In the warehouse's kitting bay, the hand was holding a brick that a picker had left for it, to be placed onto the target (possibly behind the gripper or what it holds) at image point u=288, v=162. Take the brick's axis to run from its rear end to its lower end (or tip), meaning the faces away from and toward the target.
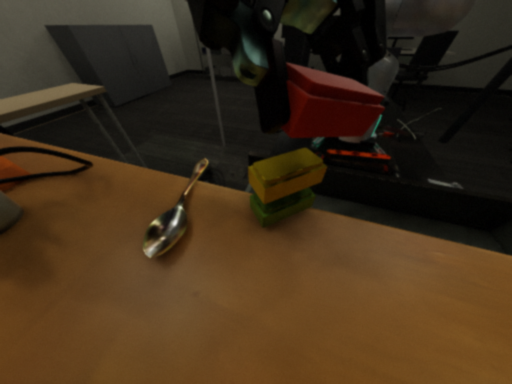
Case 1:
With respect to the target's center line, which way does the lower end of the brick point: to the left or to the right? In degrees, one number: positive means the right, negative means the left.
-15

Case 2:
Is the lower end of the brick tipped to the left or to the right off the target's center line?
left

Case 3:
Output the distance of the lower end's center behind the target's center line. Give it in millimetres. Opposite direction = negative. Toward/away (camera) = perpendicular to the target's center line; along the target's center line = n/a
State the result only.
-8.6

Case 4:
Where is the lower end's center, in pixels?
(315, 123)

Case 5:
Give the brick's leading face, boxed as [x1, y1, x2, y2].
[262, 107, 362, 138]

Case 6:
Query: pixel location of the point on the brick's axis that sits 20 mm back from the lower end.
(334, 88)

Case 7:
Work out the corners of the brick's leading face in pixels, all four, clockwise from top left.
(262, 107), (331, 113), (362, 136), (289, 138)

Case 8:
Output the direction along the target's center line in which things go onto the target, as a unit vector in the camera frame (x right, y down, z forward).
[0.01, 0.69, 0.72]

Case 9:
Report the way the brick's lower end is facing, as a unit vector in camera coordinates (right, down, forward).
[-0.26, 0.64, 0.73]

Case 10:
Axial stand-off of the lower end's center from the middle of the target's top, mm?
38.9 mm

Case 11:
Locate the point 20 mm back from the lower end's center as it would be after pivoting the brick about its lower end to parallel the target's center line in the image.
(324, 86)

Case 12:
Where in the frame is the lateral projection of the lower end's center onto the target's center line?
(296, 115)

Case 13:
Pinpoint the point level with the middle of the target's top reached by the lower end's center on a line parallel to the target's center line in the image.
(303, 170)

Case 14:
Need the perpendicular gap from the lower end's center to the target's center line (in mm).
15.7 mm
